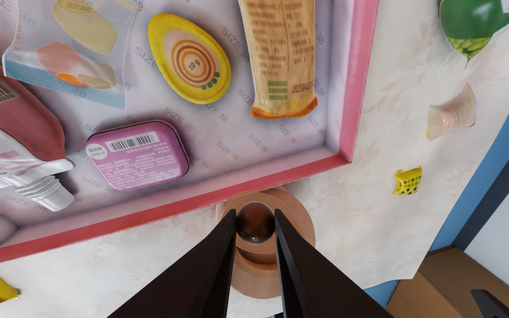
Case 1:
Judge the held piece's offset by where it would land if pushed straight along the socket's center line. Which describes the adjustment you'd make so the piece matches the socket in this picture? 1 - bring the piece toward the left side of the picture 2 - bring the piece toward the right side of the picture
2

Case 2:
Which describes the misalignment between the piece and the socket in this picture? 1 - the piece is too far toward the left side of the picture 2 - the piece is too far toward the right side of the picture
1

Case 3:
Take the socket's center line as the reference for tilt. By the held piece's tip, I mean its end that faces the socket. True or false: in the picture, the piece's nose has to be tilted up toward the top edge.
True

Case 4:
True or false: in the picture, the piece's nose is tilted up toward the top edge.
False

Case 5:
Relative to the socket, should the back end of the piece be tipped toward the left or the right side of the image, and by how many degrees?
Toward the right side, 11 degrees

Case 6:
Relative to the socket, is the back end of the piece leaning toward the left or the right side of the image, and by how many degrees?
Toward the left side, 11 degrees

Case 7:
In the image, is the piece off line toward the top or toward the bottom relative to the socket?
Toward the top

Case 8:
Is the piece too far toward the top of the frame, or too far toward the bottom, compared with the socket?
Too far toward the top
